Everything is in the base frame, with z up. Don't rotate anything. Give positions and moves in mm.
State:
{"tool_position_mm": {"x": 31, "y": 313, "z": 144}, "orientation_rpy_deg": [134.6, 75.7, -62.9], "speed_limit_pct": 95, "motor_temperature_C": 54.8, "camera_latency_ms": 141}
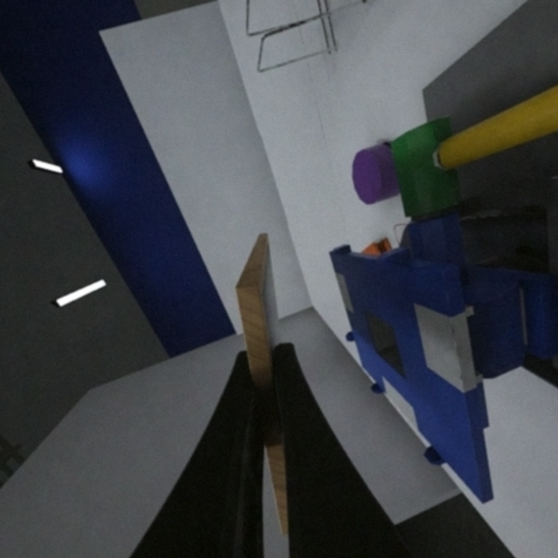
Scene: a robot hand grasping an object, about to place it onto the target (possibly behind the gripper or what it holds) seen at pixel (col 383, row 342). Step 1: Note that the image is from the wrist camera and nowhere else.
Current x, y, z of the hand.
{"x": 31, "y": 313, "z": 144}
